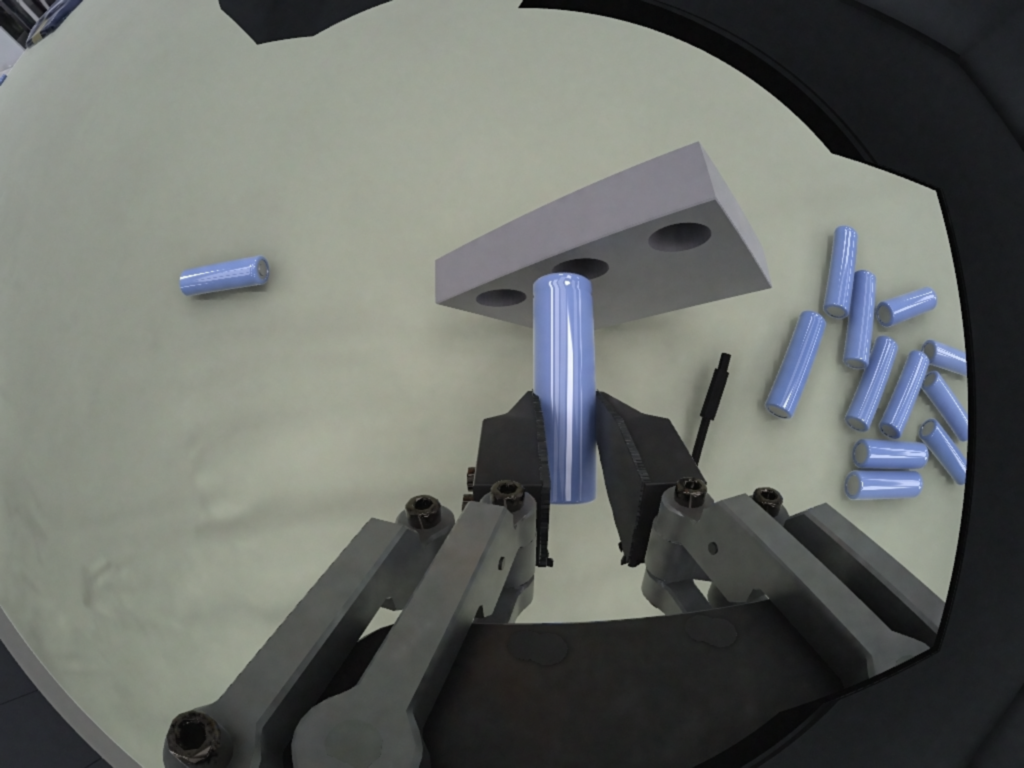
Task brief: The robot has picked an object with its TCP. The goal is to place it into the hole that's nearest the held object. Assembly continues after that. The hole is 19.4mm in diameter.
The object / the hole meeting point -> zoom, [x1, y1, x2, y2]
[360, 180, 730, 550]
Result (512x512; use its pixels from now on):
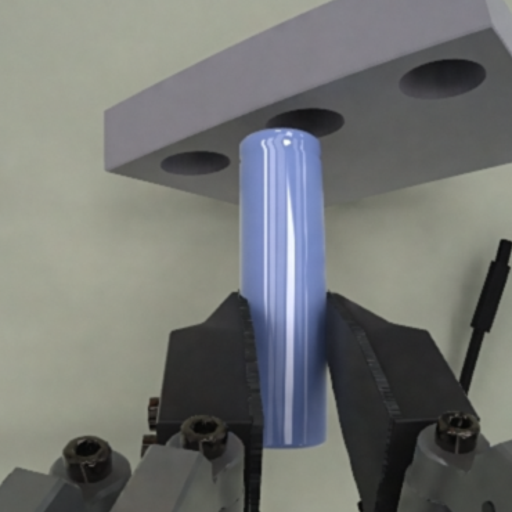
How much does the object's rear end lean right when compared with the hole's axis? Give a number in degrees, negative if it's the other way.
-4
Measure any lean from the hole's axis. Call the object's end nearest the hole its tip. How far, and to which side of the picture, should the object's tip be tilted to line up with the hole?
4° to the left
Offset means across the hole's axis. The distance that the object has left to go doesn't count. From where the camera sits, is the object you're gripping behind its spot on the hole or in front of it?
In front
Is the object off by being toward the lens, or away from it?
Toward the lens, 10.5 mm.
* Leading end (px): (279, 142)
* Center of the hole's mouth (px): (304, 125)
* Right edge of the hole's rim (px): (344, 121)
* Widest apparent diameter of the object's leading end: 81 px
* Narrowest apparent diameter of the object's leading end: 30 px
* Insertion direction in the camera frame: [-0.06, -0.99, 0.15]
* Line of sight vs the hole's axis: 67°
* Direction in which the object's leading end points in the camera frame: [0.01, -0.99, 0.15]
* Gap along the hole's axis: 7.9 mm
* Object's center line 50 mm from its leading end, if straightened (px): (298, 371)
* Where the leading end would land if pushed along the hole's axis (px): (276, 110)
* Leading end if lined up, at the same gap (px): (308, 155)
